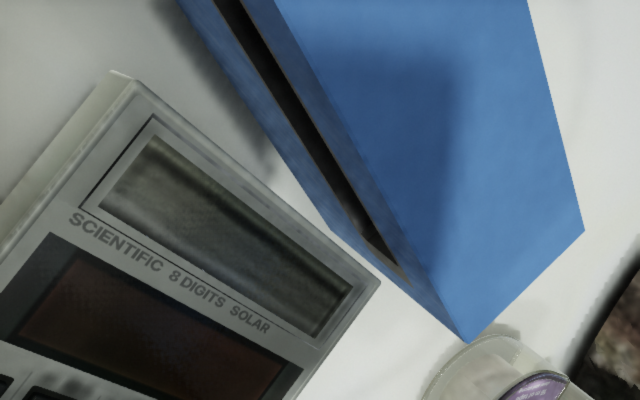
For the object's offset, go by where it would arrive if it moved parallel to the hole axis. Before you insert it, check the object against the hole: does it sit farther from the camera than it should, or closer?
Closer
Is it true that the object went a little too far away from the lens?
No
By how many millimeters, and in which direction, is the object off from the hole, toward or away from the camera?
1.4 mm toward the camera
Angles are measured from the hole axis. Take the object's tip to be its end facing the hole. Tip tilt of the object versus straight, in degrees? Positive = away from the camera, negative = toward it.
-4°
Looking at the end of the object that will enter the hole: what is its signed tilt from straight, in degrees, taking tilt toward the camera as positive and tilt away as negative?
4°
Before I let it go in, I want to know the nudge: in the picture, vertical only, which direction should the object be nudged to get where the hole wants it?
Up
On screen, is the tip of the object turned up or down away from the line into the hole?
up
